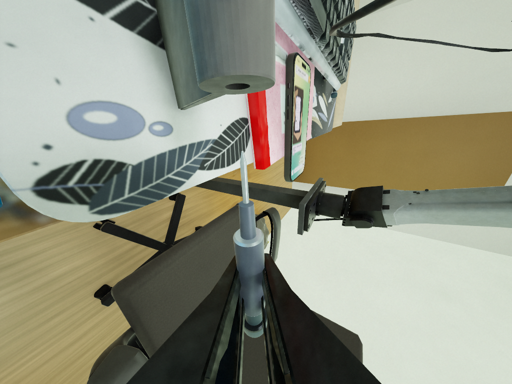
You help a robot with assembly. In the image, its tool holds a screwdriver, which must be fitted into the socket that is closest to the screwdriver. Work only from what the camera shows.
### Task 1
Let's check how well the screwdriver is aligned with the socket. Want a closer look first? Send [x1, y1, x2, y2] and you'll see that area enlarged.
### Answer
[100, 50, 320, 270]
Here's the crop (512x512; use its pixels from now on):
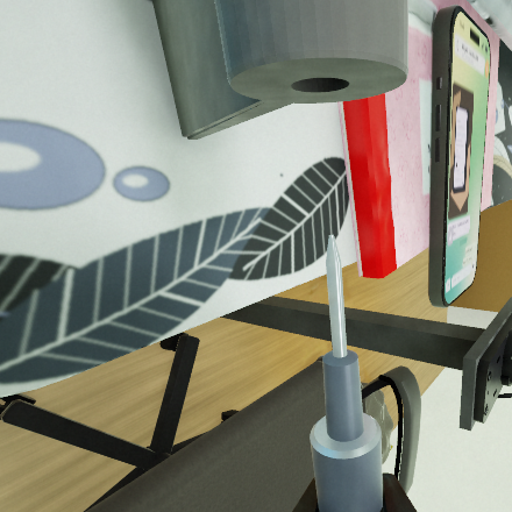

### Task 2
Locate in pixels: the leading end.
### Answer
(331, 235)

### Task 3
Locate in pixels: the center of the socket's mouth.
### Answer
(320, 85)

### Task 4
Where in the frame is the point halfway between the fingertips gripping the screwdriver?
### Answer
(351, 497)

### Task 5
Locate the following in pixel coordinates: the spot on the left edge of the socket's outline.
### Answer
(290, 86)

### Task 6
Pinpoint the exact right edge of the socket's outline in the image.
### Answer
(349, 84)

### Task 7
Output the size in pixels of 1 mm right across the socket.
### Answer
7.6

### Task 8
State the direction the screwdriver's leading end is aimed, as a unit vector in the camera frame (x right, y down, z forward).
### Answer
[-0.04, -0.91, -0.41]

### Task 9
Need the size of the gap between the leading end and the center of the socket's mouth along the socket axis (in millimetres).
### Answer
19.1

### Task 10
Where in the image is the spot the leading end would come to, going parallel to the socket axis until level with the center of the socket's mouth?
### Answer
(318, 82)

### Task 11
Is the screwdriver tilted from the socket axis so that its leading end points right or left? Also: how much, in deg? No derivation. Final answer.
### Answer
1° right

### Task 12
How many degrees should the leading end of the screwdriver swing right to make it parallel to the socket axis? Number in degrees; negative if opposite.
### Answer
-1

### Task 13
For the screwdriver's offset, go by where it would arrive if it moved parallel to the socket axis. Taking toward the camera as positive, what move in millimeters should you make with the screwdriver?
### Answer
-1.7 mm

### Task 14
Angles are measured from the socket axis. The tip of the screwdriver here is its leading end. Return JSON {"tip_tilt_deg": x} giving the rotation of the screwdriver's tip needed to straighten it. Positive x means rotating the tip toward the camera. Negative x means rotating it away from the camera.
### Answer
{"tip_tilt_deg": -2}

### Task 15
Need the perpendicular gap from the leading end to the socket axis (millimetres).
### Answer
1.7

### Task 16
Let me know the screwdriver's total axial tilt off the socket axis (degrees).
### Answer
2
